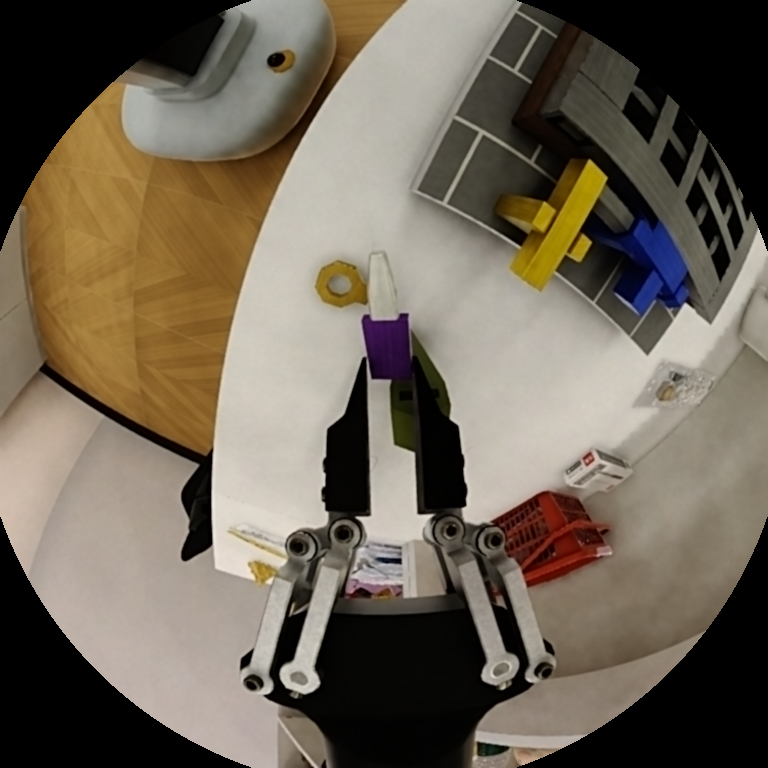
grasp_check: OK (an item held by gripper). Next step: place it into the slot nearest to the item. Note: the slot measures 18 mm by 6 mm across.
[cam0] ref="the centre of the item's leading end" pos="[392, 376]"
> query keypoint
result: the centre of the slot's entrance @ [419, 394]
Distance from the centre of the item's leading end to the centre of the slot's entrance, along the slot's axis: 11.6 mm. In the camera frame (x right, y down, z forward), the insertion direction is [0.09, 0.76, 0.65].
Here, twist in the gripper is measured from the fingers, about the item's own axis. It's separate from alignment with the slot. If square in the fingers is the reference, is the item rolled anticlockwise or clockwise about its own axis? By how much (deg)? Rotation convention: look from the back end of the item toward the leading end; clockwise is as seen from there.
8° clockwise
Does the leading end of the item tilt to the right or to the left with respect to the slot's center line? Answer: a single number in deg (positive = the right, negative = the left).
1
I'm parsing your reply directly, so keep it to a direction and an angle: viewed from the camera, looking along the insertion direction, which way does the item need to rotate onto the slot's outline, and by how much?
counterclockwise 8°
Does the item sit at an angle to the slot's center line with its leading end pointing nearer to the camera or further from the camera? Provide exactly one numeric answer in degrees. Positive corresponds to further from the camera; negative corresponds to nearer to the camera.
1
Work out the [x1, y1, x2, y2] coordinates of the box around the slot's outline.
[398, 388, 440, 400]
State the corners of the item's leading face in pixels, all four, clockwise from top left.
[373, 372], [412, 372], [412, 380], [371, 380]
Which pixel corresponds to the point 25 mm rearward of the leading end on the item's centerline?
[385, 323]
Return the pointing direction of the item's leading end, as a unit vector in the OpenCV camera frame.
[0.11, 0.75, 0.66]
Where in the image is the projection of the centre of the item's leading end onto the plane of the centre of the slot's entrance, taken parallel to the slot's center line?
[393, 396]
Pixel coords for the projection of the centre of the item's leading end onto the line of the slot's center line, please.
[419, 373]
